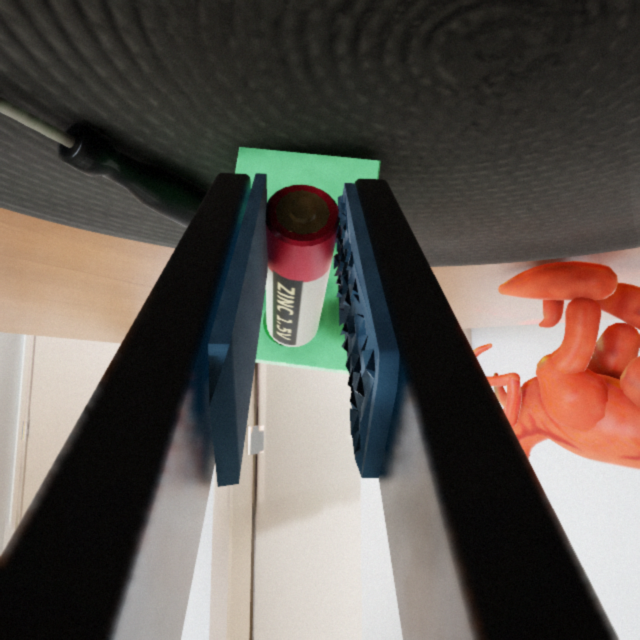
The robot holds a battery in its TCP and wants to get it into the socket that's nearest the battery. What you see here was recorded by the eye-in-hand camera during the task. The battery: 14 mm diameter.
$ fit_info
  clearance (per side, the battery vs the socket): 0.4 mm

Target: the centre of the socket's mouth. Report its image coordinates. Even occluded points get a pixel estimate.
(287, 321)
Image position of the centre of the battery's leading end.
(292, 324)
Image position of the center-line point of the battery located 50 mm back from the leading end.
(302, 210)
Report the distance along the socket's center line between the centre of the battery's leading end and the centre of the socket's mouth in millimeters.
Can't tell exactly from nearly end-on: roughly 0 to 15 mm. A look from the side would settle it.
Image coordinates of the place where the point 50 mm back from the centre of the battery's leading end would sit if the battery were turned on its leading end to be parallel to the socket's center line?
(260, 287)
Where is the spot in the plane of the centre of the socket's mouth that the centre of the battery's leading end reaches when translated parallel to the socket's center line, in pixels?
(296, 329)
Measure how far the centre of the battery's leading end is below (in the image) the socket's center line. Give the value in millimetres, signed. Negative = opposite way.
2.4
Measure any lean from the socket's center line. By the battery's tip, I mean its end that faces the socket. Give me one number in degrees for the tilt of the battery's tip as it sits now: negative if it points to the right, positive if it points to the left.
+8°
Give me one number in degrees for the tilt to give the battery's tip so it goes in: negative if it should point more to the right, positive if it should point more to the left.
-8°
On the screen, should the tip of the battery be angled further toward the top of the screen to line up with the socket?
Yes
